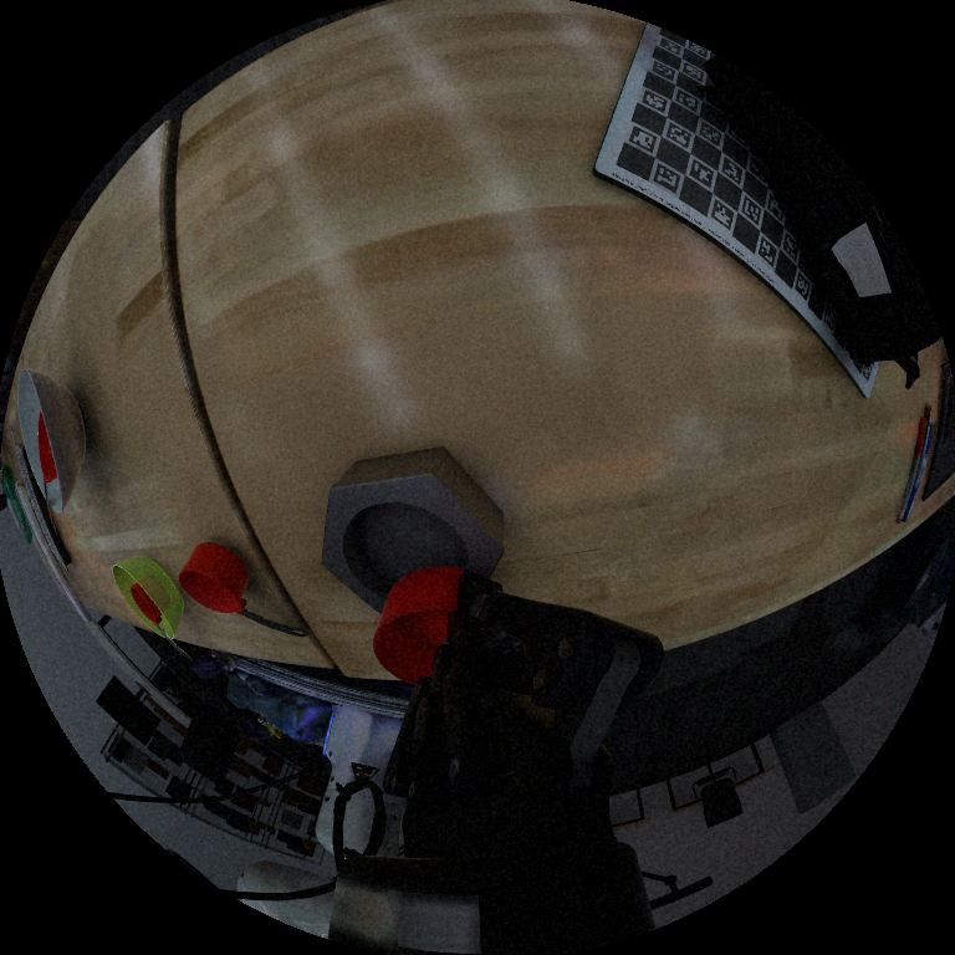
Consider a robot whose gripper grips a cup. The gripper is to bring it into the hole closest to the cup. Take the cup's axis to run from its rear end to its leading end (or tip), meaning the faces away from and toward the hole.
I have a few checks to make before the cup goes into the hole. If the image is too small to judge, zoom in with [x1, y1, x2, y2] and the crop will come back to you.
[260, 380, 630, 750]
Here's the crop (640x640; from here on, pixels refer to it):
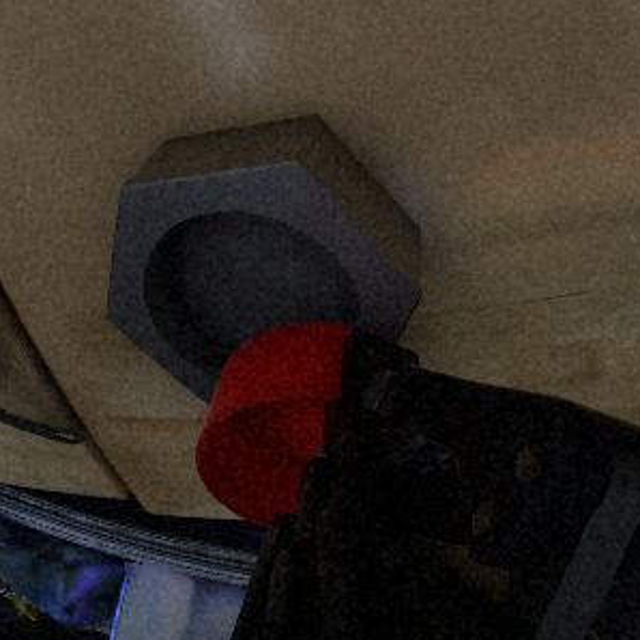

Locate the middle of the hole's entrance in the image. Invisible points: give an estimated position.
(248, 311)

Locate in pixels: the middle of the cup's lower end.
(322, 397)

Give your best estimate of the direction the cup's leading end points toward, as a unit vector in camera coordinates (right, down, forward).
[-0.02, -0.39, 0.92]

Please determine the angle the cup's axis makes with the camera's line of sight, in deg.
46

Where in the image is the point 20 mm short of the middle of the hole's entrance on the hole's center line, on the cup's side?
(232, 353)

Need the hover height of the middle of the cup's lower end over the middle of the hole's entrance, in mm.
4.2

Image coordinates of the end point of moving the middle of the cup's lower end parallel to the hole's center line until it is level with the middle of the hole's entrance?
(324, 388)

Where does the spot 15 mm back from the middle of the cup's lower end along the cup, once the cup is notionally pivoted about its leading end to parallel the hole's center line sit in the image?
(317, 430)

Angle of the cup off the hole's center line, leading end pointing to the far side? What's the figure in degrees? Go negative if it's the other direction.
2

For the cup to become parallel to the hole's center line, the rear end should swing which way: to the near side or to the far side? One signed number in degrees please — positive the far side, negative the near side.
2

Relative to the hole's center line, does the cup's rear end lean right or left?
right

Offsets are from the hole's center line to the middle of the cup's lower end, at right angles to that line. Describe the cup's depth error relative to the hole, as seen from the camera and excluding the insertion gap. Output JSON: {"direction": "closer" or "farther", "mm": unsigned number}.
{"direction": "farther", "mm": 25.6}

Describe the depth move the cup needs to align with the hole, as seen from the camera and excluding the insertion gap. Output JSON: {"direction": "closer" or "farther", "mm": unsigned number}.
{"direction": "closer", "mm": 25.6}

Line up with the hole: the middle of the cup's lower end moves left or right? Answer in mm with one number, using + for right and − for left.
-30.9

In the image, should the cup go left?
Yes

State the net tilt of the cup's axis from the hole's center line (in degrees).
5
